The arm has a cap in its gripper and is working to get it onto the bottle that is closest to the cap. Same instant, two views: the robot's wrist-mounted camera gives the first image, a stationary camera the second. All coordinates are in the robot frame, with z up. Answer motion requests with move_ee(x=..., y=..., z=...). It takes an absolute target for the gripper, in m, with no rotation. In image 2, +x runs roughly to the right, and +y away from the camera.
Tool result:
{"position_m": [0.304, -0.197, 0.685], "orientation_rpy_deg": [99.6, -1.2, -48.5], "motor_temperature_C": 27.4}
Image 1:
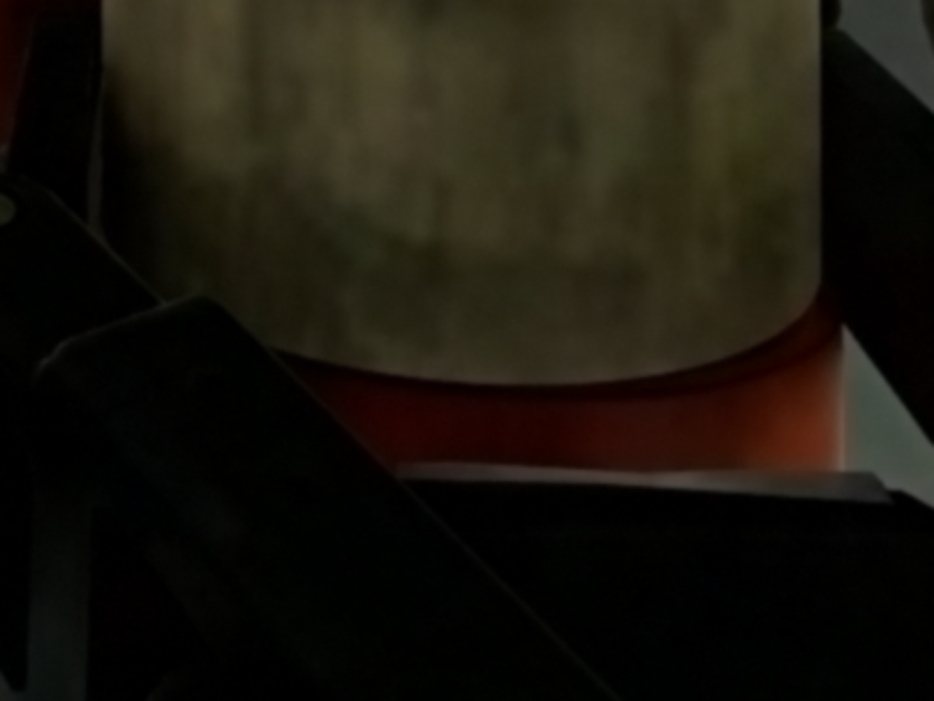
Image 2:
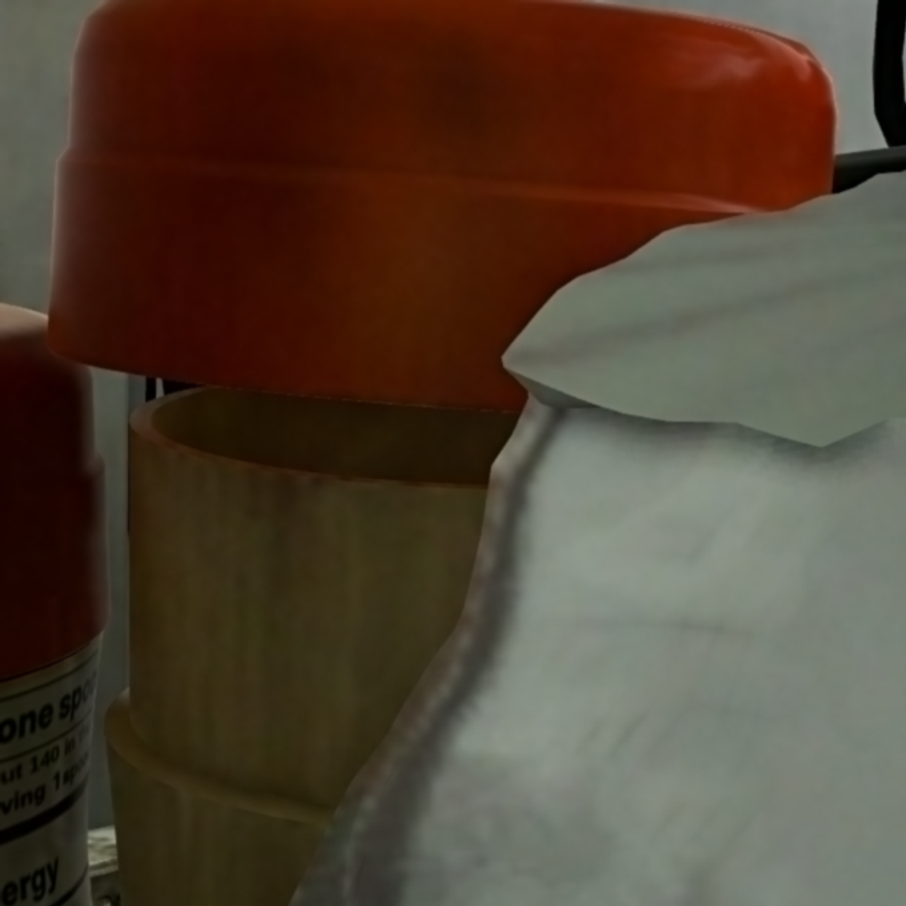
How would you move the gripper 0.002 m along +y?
move_ee(x=0.304, y=-0.195, z=0.685)
